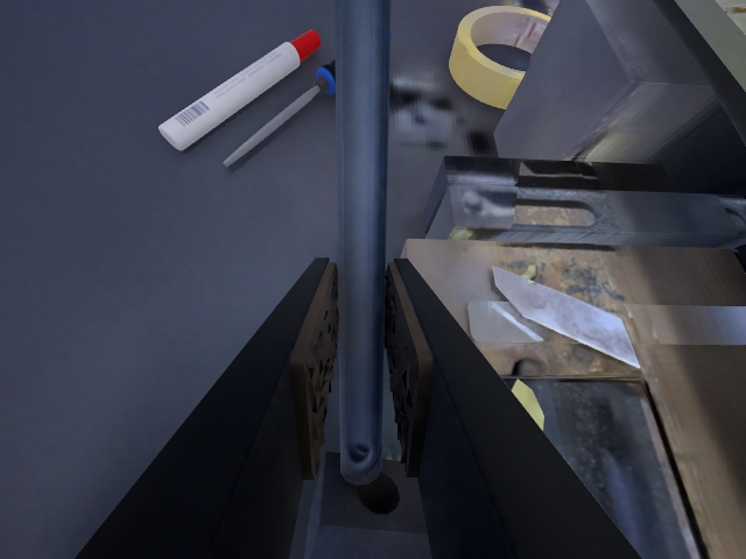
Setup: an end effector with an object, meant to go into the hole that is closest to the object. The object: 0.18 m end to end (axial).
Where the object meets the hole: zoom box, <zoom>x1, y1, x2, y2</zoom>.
<zoom>240, 309, 490, 559</zoom>
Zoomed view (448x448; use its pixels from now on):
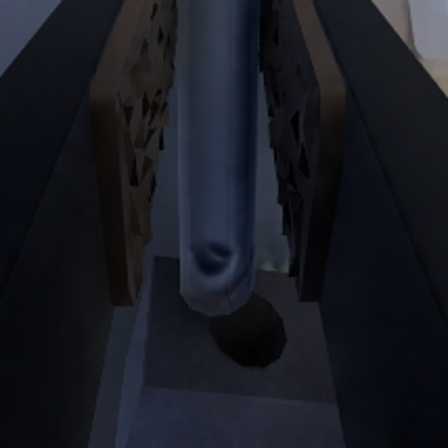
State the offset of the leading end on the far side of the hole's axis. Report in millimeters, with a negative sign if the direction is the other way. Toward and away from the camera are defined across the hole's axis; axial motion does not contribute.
2.4
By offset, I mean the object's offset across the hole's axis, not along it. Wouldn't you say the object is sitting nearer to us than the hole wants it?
No
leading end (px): (216, 281)
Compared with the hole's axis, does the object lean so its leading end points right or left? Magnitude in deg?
13° right
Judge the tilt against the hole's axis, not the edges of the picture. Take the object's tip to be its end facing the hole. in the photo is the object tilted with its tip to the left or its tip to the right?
right
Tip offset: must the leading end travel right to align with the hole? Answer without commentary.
yes
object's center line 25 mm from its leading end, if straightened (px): (250, 164)
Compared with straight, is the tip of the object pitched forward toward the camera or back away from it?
The tip is pitched back away from the camera.
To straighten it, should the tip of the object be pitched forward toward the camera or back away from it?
The tip should be pitched forward toward the camera.
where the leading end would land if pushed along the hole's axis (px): (212, 297)
